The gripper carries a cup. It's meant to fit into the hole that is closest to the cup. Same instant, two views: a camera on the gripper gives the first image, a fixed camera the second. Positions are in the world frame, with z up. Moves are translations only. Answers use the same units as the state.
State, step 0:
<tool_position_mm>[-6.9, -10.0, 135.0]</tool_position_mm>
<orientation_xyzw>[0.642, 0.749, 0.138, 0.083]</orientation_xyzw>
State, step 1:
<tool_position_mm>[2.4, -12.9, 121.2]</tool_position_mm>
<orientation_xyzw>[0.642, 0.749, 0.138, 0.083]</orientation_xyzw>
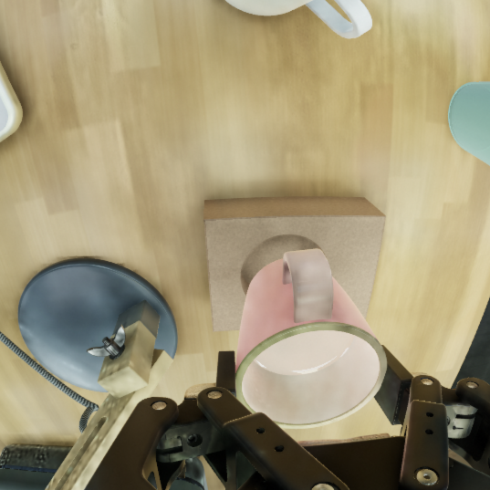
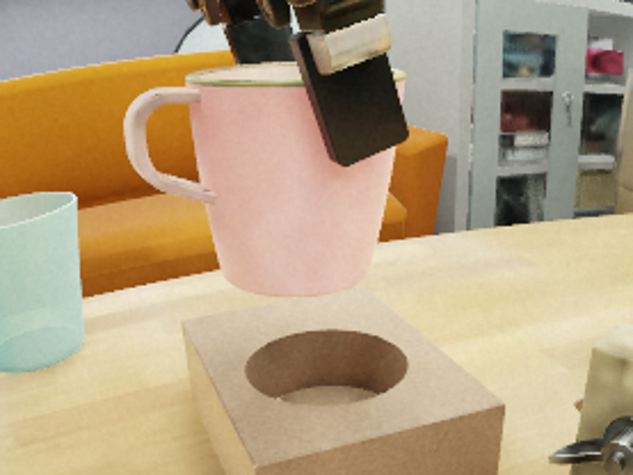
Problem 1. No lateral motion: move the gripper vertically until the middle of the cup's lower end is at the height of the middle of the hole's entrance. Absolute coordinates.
[2.4, -12.9, 81.1]
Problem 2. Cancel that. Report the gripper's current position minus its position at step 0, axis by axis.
[9.3, -2.9, -13.8]
